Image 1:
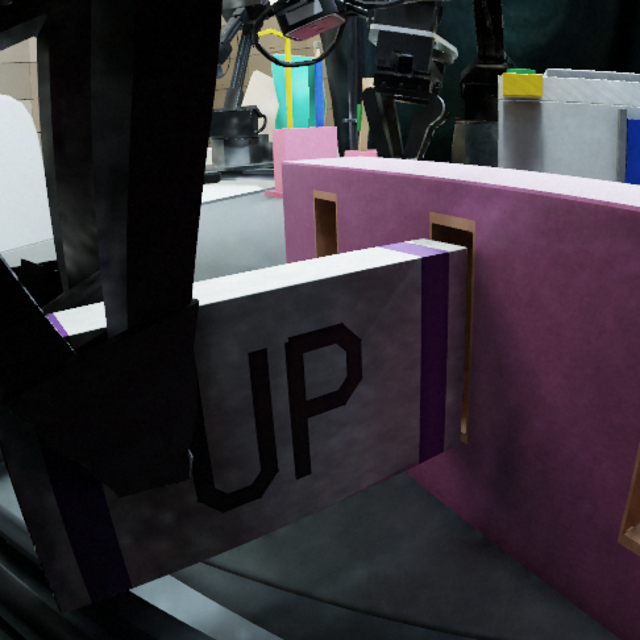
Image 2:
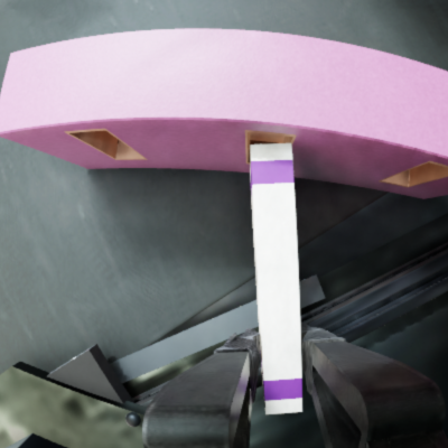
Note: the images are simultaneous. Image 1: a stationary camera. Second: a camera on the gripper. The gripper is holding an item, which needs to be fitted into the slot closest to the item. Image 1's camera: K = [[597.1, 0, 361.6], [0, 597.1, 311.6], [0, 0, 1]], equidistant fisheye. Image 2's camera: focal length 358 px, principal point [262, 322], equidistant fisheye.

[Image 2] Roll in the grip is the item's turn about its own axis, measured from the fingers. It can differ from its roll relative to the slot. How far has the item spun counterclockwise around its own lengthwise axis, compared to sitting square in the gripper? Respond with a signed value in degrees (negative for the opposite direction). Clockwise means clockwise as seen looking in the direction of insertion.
0
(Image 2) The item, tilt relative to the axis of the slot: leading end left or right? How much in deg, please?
8° left
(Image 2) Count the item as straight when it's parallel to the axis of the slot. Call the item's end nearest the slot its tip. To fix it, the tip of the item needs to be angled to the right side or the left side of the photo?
It needs to be angled to the right side.
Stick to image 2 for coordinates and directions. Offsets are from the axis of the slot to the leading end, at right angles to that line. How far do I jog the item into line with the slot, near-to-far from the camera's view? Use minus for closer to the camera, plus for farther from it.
-2.8 mm
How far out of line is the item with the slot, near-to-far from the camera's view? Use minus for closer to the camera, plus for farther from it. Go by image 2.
+2.8 mm
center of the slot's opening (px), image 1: [449, 330]
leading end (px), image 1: [443, 344]
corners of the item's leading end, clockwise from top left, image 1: [422, 238], [468, 247], [461, 444], [421, 424]
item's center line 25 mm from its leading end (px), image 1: [358, 372]
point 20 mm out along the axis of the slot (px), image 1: [376, 347]
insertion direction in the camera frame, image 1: [0.87, -0.17, 0.47]
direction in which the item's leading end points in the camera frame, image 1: [0.78, -0.21, 0.59]
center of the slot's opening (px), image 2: [266, 151]
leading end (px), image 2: [267, 158]
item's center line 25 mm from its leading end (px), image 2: [270, 220]
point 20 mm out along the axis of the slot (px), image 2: [262, 201]
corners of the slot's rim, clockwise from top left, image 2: [247, 132], [293, 136], [280, 165], [247, 162]
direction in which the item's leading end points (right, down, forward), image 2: [-0.06, -0.97, -0.23]
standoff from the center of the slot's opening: 2.3 mm
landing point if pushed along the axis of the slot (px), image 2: [267, 153]
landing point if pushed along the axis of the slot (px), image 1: [450, 342]
